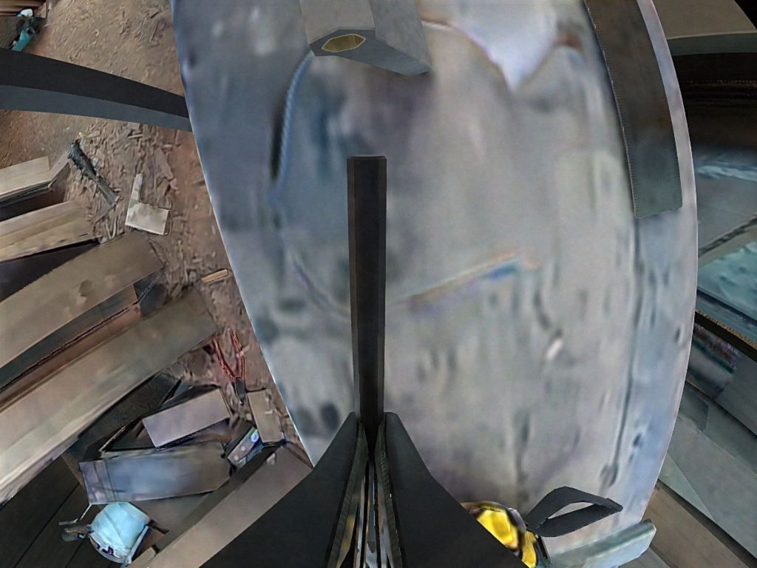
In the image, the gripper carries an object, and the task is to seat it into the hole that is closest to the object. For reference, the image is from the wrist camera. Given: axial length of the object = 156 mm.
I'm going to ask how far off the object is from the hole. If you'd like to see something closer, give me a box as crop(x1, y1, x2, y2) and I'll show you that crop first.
crop(200, 0, 580, 380)
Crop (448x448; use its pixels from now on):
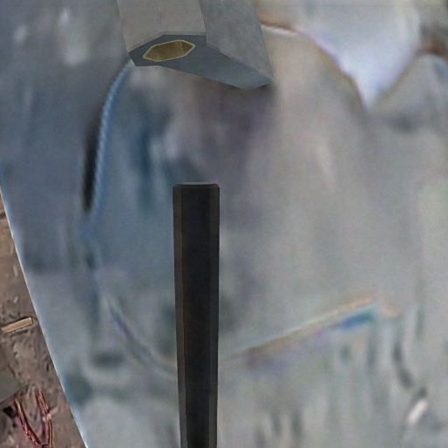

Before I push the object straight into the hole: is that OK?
No. Tilt the object's rear end 11° to the right and 8° nearer to the camera, pivoting on its leading end. Shift the object 0.0050 m further from the camera. Then push it straight in.

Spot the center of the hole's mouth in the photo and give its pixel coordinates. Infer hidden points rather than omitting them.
(169, 51)

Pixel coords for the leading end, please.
(196, 183)

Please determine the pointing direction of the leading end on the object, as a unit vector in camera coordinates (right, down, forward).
[0.00, -0.91, -0.41]

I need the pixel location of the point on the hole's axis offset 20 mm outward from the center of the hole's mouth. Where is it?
(191, 156)

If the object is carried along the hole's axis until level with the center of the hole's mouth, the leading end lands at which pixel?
(166, 40)

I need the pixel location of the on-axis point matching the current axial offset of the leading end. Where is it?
(197, 185)
